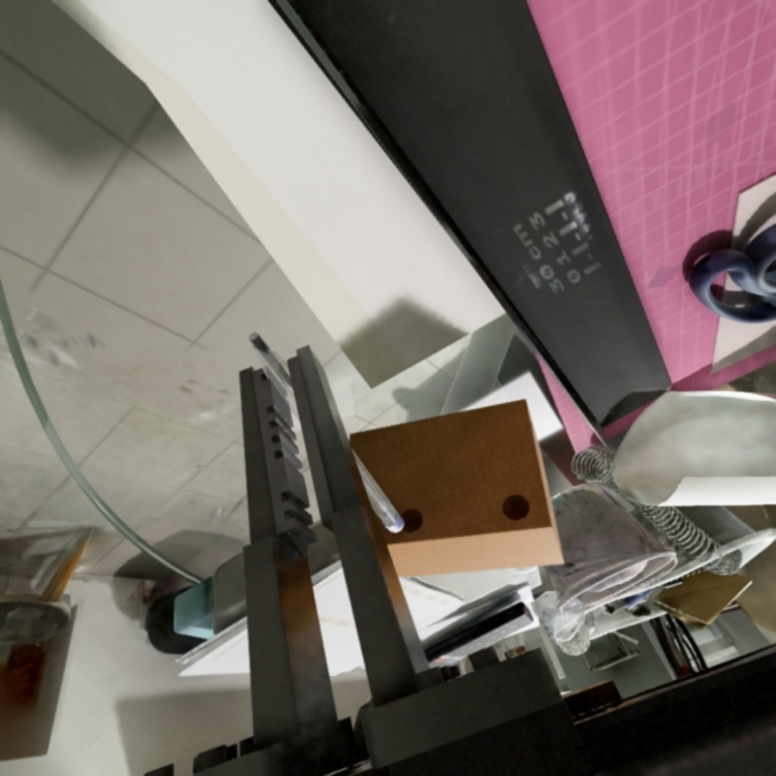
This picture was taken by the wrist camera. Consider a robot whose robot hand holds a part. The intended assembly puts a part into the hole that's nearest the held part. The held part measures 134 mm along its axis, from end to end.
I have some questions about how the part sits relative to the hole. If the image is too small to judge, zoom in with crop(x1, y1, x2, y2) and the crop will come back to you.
crop(340, 490, 450, 600)
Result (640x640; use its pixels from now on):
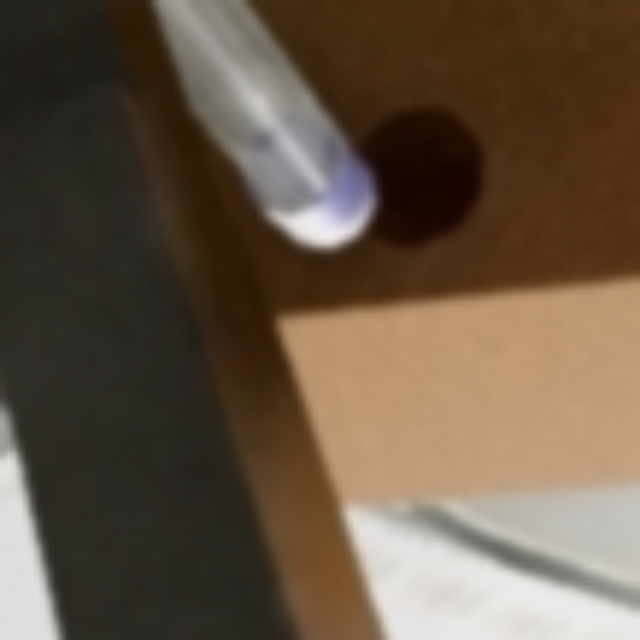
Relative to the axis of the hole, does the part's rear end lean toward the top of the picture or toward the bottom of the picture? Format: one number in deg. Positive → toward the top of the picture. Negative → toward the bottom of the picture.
-1
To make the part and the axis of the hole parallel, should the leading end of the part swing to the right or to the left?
Right
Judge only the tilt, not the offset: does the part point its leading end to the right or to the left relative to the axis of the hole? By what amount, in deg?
8° left
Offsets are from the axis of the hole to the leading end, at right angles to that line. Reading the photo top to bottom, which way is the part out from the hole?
Toward the bottom
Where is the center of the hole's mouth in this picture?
(415, 177)
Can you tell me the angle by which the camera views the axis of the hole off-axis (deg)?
27
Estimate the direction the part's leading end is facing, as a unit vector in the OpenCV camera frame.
[0.26, 0.55, 0.79]
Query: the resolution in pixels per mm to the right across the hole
11.3
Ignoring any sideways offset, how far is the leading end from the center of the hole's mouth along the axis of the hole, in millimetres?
12.1 mm
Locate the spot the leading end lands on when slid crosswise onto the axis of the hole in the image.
(363, 129)
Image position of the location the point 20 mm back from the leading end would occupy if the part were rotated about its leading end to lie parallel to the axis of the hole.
(227, 112)
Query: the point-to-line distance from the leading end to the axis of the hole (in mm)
6.0
